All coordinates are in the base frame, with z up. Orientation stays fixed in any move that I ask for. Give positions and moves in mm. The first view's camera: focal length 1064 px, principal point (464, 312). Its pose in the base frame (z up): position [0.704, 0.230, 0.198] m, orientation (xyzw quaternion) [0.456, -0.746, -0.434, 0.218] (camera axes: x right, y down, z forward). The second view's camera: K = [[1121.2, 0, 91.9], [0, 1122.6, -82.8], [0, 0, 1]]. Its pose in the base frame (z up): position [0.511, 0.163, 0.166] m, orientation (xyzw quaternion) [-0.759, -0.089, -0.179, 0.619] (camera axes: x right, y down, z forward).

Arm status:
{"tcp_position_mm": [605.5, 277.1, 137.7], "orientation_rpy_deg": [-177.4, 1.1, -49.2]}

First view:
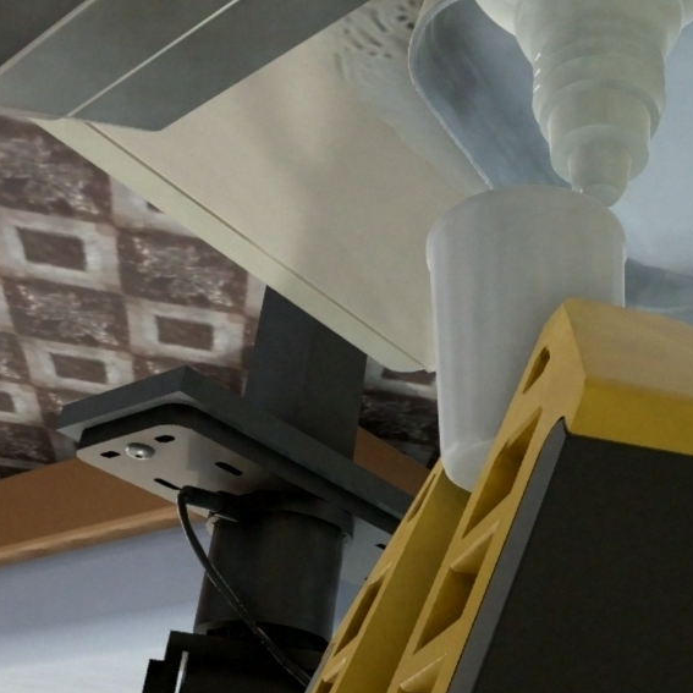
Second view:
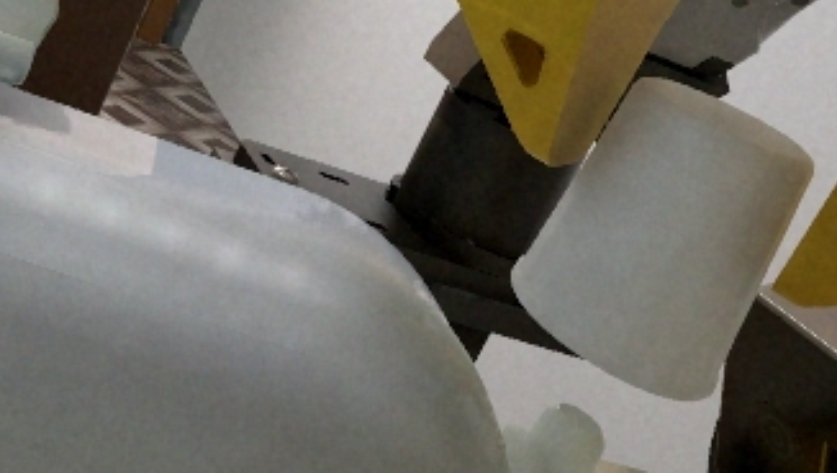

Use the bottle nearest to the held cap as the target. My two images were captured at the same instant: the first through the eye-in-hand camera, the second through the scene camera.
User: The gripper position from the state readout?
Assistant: [605.5, 277.1, 137.7]
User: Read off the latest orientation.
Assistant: [-177.4, 1.1, -49.2]
